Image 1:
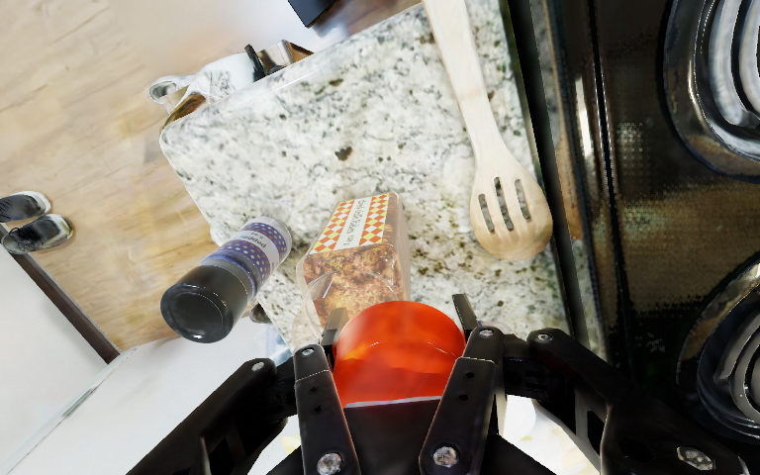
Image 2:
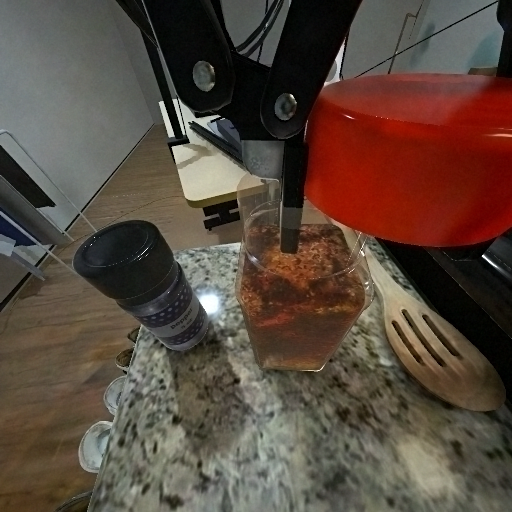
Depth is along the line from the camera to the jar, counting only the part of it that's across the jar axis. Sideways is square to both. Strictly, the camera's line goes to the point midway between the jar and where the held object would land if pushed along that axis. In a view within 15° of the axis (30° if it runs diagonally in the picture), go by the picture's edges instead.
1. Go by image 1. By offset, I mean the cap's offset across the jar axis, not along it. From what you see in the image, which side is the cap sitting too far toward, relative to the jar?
The right

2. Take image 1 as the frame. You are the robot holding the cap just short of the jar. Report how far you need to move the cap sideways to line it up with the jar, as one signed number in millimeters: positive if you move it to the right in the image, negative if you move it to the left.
-25.7 mm
